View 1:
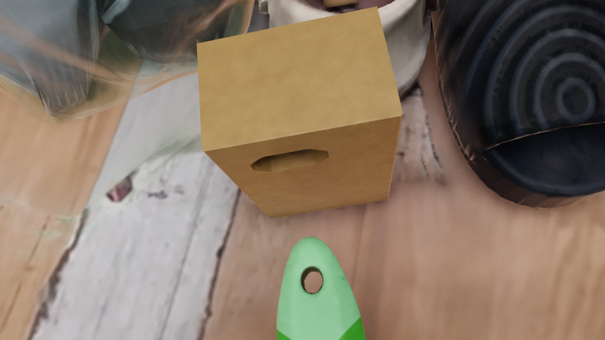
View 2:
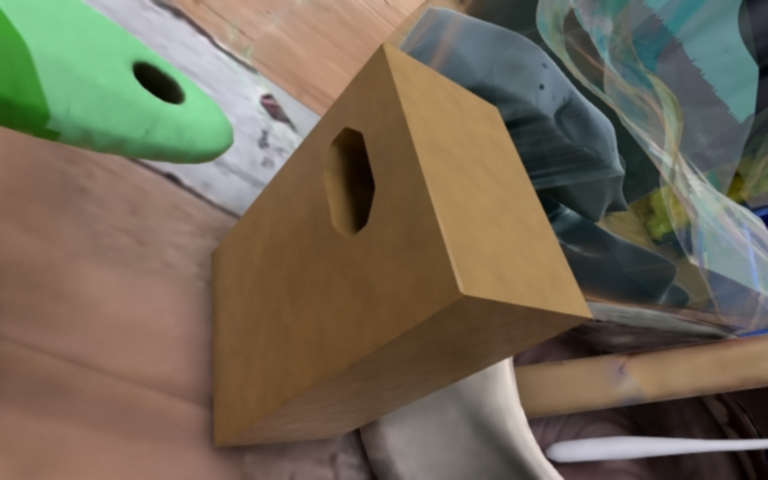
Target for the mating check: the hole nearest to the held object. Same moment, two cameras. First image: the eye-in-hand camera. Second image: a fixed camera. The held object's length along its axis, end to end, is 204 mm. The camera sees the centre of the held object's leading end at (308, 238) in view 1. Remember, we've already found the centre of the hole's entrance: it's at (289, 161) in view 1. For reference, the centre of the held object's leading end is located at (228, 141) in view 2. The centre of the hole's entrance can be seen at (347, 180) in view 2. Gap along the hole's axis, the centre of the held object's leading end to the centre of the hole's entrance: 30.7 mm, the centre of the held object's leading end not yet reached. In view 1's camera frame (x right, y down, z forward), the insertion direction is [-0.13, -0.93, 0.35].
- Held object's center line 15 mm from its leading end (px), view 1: (313, 281)
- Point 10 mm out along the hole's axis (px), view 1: (293, 185)
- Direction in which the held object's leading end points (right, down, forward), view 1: [-0.11, -0.87, 0.49]
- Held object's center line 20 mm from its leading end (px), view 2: (117, 90)
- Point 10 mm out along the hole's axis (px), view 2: (311, 168)
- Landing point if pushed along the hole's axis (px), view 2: (357, 184)
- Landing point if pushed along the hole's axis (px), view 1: (297, 156)

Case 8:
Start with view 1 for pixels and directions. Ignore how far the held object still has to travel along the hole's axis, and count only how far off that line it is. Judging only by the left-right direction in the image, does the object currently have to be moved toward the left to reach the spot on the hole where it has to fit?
Yes

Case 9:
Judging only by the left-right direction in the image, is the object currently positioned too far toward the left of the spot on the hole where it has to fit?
No

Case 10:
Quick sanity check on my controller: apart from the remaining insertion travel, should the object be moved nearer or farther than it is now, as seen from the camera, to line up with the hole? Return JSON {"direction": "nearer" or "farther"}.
{"direction": "farther"}

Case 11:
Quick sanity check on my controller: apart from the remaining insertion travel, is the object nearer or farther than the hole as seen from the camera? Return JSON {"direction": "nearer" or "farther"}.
{"direction": "nearer"}

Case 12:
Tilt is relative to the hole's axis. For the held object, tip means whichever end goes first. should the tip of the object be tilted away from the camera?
no

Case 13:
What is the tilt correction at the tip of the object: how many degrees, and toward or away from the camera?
9° toward the camera

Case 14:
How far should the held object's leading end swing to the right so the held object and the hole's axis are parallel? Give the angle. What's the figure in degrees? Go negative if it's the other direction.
-1

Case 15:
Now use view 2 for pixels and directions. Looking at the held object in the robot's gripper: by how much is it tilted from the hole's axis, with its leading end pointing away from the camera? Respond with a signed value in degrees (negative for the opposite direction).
6

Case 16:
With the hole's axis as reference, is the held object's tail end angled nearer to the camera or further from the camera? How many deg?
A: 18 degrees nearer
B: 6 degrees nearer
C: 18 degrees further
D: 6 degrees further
B

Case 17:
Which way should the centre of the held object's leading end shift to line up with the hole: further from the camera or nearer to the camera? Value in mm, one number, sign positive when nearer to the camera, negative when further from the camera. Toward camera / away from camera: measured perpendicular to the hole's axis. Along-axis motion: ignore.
-4.5
